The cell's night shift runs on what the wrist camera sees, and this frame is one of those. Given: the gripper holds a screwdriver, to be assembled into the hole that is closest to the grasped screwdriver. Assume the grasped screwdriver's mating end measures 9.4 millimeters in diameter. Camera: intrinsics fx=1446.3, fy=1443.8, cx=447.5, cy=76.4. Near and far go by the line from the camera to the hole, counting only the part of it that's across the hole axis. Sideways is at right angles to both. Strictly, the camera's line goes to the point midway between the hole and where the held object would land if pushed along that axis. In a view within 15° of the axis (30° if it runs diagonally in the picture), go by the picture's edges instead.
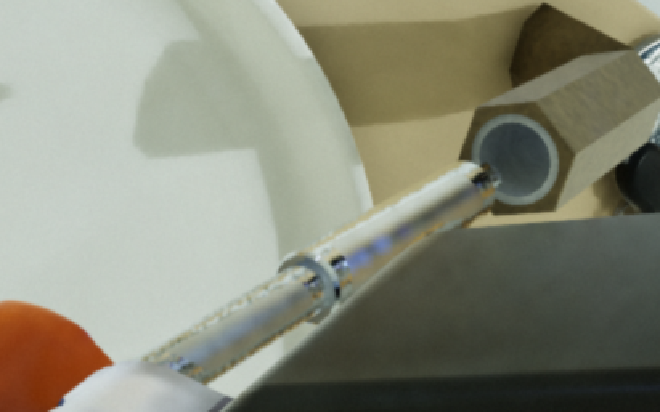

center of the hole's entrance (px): [514, 159]
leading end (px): [496, 172]
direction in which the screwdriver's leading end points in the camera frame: [0.43, -0.19, 0.88]
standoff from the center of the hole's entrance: 0.0192 m
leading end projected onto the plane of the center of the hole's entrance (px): [538, 146]
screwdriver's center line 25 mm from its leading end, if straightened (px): [431, 212]

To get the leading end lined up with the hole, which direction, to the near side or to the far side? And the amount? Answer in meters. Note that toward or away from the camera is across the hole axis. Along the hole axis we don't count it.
0.0050 m to the far side

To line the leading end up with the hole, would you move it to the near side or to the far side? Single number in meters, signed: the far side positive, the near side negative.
0.0050

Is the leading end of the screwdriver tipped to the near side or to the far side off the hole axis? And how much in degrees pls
3° to the near side
